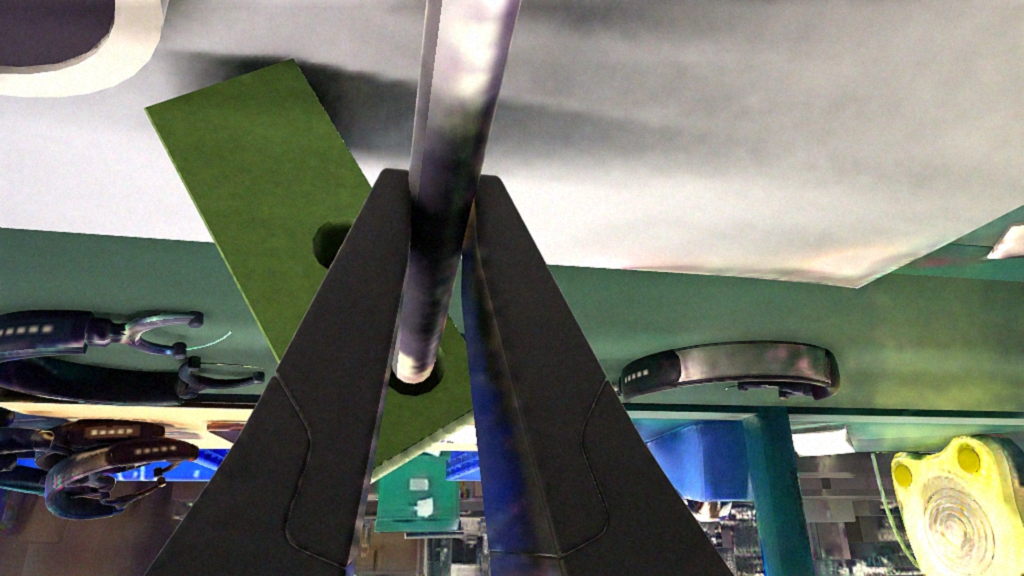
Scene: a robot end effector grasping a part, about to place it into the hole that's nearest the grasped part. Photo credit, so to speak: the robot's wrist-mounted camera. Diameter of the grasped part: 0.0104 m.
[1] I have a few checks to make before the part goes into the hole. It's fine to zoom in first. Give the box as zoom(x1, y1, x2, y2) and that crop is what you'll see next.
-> zoom(340, 310, 510, 480)
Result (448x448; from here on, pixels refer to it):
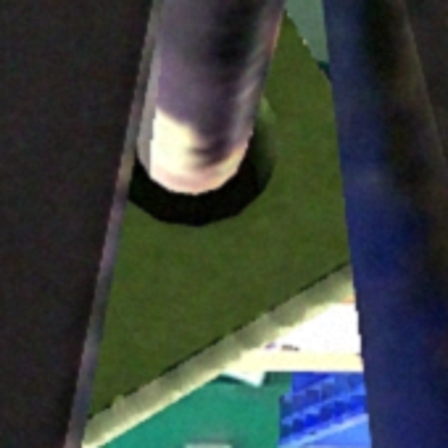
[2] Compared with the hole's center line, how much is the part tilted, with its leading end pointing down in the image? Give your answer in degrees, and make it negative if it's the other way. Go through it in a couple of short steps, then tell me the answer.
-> Leading end at [190, 146]
30 mm back along its center line: [214, 7]
If it were straight, that would be at [210, 45]
The difference has a component of 39.0 px up in the image
At about 12.96 px/mm, that's 39.0 / 12.96 = 3.0 mm
Its back end leans asin(3.0 / 30) = 6° that way, so its leading end points down in the image
=> 6
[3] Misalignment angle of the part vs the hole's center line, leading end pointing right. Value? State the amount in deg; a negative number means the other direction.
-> 0
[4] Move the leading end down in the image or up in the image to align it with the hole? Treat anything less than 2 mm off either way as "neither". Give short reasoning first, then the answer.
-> Leading end at [190, 146], hole at [193, 141]
Gap along the axis ≈ 8.0 mm
Pushed straight in, it lands at [186, 168]
Its miss has a component of 26.4 px down in the image
Scale that way ≈ 10.42 px/mm
Offset = 26.4 / 10.42 = 2.5 mm
=> up
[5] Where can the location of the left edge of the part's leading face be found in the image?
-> [136, 144]
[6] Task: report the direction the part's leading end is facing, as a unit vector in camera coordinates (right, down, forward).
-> [-0.19, 0.45, 0.87]
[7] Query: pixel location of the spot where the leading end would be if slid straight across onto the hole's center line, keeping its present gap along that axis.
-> [198, 119]
